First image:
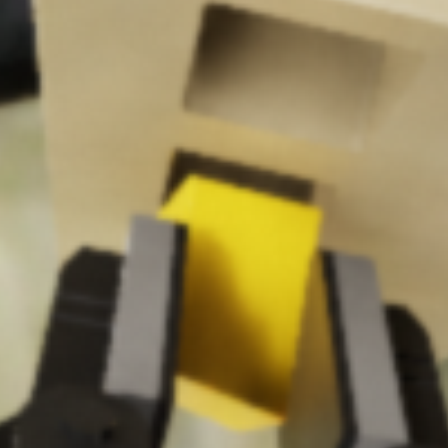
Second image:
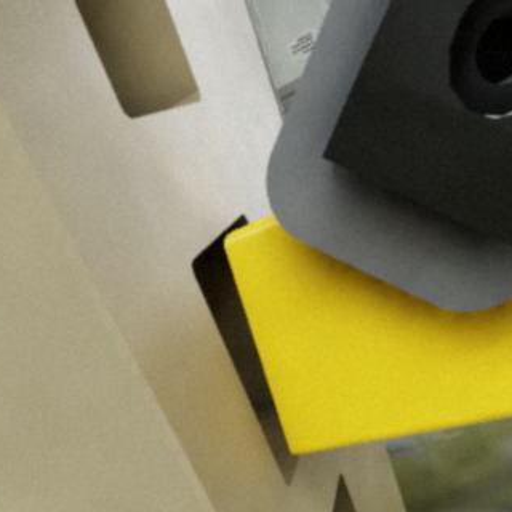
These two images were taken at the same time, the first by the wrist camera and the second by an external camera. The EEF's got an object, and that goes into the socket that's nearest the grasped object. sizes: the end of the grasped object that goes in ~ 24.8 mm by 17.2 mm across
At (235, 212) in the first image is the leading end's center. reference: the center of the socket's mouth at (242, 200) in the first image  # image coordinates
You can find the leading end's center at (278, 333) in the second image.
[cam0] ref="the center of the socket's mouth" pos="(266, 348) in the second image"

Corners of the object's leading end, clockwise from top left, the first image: (192, 173), (325, 207), (271, 246), (155, 216)
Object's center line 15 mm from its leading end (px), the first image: (212, 323)
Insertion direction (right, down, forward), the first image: [0.21, -0.96, 0.17]
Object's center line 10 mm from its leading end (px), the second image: (365, 308)
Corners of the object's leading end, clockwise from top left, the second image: (220, 235), (265, 218), (318, 401), (292, 458)
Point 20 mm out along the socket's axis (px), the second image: (445, 294)
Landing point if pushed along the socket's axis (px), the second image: (260, 339)
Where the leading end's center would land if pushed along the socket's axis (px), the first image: (238, 195)
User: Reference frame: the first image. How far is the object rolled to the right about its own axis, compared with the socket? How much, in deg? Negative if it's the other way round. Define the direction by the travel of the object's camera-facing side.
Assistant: 8
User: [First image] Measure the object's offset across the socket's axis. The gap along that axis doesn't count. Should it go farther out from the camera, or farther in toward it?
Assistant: Farther out from the camera, 1.6 mm.
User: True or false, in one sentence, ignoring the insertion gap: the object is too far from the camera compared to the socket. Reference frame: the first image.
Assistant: False, it is not too far from the camera.
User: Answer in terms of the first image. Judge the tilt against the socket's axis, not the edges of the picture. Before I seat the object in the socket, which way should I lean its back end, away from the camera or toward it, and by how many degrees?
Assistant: Toward the camera, by 2 degrees.
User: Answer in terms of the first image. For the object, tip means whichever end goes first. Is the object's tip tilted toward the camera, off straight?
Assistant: Yes.
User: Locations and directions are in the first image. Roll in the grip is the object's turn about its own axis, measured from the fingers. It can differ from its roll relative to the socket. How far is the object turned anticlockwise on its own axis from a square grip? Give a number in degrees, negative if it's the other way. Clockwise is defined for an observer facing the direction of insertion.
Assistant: -5
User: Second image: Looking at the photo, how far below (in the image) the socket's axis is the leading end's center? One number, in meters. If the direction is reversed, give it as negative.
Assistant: -0.0012
